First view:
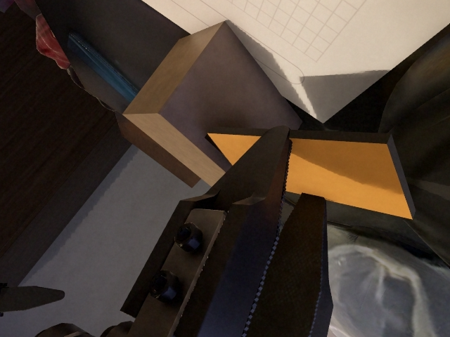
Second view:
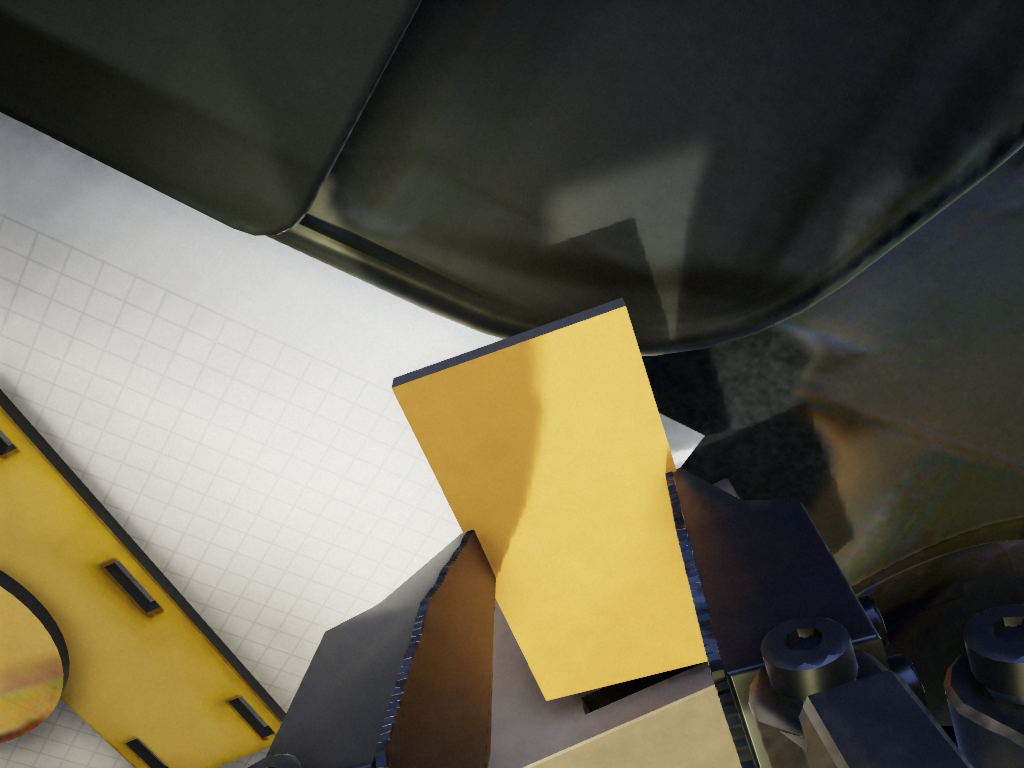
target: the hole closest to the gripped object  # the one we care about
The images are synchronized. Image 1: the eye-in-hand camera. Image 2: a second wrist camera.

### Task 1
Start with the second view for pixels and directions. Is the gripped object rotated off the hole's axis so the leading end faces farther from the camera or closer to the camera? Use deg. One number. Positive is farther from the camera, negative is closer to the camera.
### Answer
-3

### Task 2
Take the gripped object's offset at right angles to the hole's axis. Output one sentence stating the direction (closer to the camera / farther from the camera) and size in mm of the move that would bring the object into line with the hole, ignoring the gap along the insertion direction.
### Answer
Move it 1 mm farther from the camera.

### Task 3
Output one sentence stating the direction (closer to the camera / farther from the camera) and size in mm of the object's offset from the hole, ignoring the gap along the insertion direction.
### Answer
The object is 1 mm closer to the camera.

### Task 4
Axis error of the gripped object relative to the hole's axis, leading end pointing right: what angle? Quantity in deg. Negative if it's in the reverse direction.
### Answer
-7

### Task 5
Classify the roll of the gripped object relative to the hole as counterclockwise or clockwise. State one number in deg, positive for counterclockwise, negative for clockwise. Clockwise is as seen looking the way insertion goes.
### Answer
-4

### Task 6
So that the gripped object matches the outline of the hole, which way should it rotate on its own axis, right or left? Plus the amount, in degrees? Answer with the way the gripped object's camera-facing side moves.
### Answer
right, 4°

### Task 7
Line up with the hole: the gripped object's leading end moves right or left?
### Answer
right

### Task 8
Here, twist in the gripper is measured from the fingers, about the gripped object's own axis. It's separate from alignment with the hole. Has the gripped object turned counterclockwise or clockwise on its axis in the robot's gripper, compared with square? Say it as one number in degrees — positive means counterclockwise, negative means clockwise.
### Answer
2
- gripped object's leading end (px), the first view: (228,156)
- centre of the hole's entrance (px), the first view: (232,158)
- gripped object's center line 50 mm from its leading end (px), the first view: (357,175)
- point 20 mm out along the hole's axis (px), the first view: (267,163)
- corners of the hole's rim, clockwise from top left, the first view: (209,130), (257,175), (253,182), (204,137)
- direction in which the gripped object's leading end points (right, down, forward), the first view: [-0.69, -0.13, 0.71]
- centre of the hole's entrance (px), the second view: (670,667)
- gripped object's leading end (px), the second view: (638,674)
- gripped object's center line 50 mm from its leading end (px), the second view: (538,415)
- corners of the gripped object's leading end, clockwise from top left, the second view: (547,693), (728,641), (733,654), (549,707)
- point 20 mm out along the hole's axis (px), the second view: (624,586)
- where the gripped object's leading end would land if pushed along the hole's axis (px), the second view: (647,688)
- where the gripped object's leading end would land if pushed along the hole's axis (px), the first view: (222,155)

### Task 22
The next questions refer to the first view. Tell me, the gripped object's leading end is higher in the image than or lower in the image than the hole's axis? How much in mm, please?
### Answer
0 mm

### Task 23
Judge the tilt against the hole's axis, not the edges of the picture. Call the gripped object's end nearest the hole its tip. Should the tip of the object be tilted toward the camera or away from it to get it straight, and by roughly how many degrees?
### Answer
Away from the camera, 8°

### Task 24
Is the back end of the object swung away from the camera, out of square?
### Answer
Yes
